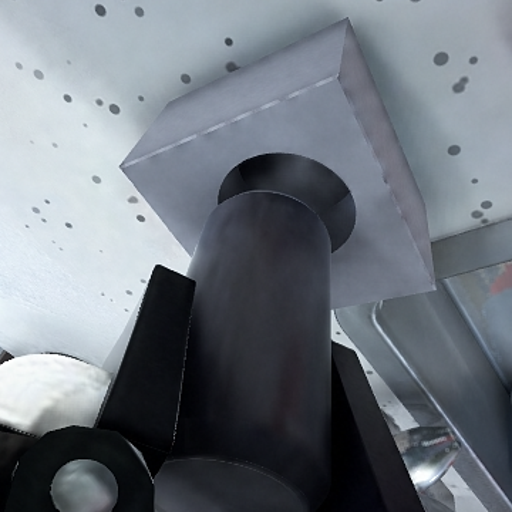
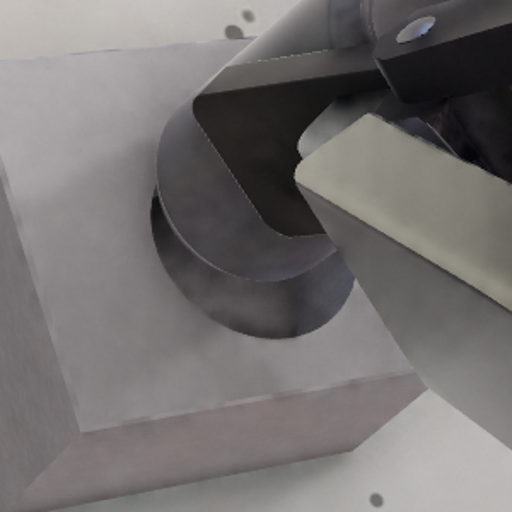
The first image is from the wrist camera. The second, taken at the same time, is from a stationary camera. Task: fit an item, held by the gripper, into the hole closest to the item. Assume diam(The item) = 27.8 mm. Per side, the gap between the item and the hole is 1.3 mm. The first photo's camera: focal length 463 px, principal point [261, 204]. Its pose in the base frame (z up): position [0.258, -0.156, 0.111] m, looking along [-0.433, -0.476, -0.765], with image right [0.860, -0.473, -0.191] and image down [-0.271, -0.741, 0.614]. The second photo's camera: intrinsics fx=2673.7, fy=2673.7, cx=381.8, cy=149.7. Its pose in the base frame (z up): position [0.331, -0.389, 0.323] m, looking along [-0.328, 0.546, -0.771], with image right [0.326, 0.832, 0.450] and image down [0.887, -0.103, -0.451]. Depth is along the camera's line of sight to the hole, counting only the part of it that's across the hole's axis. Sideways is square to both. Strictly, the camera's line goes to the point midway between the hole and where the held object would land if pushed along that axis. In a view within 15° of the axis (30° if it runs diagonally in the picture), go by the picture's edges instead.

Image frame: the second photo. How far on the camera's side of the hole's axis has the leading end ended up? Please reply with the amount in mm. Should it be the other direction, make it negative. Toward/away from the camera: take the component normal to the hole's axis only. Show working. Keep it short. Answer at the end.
The second photo: leading end at [237, 193], hole at [255, 234]
The first photo: leading end at [267, 234], hole at [285, 212]
Let g be the gap along the axis, d the offset away from the second photo's camera, and s the offset to the right in the second photo
s ≈ -5.6 mm
In the second photo it looks 2.2 mm out along the axis: 0.59 g + 0.81 d + 0.01 s = 2.2
In the first photo it looks 5.6 mm out along the axis: 0.65 g - 0.26 d - 0.72 s = 5.6
Solving: g = 2.7 mm, d = 0.8 mm
=> -0.8
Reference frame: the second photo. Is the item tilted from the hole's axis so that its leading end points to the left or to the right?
Left
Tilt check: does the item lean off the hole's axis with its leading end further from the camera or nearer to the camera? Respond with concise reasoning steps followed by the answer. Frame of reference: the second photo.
If it were straight, the item would be seen about 37° from end-on
It's seen about 35° from end-on
Its rear end leans 37 - 35 = 2° nearer to the camera, so its leading end points further from the camera
=> Further
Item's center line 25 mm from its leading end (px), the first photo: [252, 321]
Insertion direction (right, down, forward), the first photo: [0.19, -0.61, 0.77]
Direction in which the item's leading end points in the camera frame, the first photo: [0.12, -0.57, 0.81]
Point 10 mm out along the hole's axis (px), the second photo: [287, 202]
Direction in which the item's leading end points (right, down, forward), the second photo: [-0.49, 0.37, 0.79]
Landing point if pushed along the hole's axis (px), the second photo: [228, 202]
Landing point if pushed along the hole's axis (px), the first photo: [269, 226]
